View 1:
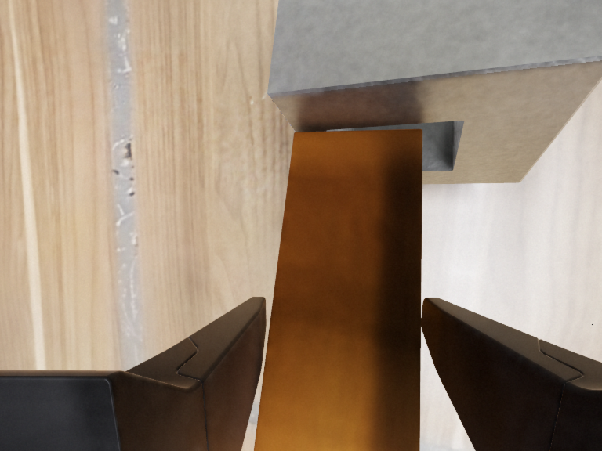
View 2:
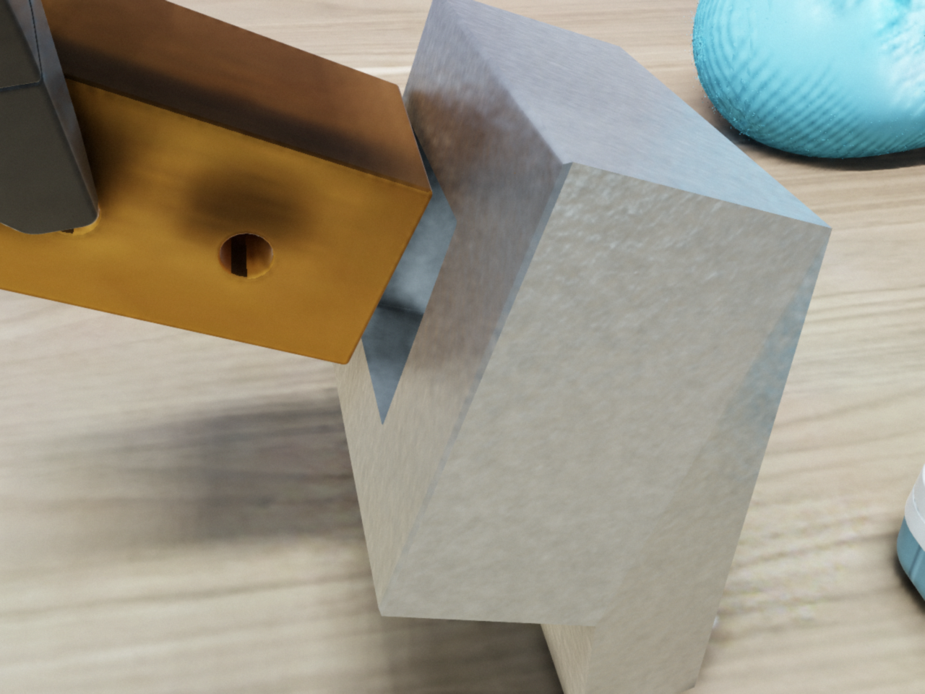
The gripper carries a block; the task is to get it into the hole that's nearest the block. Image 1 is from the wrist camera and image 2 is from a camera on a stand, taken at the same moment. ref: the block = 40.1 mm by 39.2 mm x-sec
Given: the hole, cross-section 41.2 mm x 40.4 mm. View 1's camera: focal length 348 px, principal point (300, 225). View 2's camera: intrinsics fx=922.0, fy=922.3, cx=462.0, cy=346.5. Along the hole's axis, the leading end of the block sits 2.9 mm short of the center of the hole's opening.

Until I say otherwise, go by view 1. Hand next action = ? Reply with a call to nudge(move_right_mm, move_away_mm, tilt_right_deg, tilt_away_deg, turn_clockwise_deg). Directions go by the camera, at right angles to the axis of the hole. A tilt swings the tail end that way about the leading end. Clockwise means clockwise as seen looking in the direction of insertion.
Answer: nudge(12.8, 0.5, 0, 5, -6)
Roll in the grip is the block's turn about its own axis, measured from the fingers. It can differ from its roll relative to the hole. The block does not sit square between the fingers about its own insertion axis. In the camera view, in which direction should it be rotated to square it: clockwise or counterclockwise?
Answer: Clockwise
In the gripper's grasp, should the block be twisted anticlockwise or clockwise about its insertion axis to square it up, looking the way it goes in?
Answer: Clockwise
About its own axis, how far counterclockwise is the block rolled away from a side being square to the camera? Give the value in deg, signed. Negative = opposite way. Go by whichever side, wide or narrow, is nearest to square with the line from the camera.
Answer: +4.9
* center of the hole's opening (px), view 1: (395, 152)
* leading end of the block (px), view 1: (359, 158)
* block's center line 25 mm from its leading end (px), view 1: (354, 224)
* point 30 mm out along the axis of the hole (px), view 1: (391, 233)
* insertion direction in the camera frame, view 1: [0.09, -0.98, 0.19]
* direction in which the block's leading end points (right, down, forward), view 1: [0.11, -0.95, 0.28]
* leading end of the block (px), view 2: (374, 222)
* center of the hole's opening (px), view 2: (396, 268)
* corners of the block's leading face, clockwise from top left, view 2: (400, 84), (435, 193), (347, 367), (329, 244)
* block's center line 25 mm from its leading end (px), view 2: (245, 184)
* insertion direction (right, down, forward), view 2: [0.92, 0.15, 0.36]
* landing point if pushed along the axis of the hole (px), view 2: (389, 225)
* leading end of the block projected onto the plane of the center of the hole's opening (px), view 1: (359, 151)
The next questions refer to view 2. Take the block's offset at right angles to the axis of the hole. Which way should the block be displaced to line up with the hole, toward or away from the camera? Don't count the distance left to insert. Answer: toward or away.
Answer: toward
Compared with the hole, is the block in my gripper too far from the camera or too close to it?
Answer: It's too far from the camera.
